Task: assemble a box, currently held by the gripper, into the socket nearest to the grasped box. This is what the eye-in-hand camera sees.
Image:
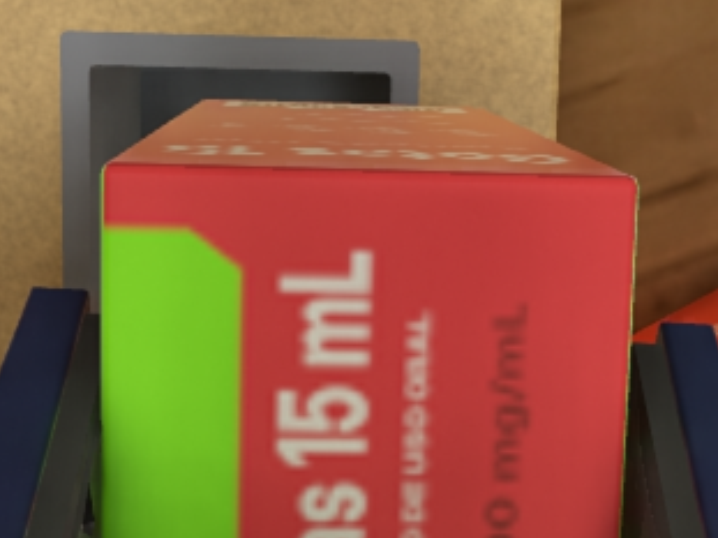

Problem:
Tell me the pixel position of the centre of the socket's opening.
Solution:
(239, 242)
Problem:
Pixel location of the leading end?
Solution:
(340, 270)
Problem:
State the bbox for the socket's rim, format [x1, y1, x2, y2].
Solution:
[88, 64, 391, 412]
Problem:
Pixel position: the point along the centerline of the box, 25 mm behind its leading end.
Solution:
(345, 307)
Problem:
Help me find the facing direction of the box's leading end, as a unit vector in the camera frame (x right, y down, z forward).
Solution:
[-0.10, -0.15, 0.98]
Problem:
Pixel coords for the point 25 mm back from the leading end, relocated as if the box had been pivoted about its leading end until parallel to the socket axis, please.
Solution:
(331, 309)
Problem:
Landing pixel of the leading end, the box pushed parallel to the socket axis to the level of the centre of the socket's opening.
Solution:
(344, 251)
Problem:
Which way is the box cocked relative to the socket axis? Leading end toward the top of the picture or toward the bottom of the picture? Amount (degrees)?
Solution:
Down, 0.6°
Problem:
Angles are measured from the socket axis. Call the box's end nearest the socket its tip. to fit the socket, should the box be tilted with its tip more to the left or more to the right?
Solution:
right
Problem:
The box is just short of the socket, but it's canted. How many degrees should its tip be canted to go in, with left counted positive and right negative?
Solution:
-3.1°
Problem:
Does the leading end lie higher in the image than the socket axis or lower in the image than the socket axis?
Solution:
Lower
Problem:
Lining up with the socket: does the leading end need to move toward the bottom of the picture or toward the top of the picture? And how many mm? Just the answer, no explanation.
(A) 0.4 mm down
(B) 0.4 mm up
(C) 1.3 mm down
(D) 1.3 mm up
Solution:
D
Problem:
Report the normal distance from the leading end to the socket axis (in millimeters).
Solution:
13.3 mm
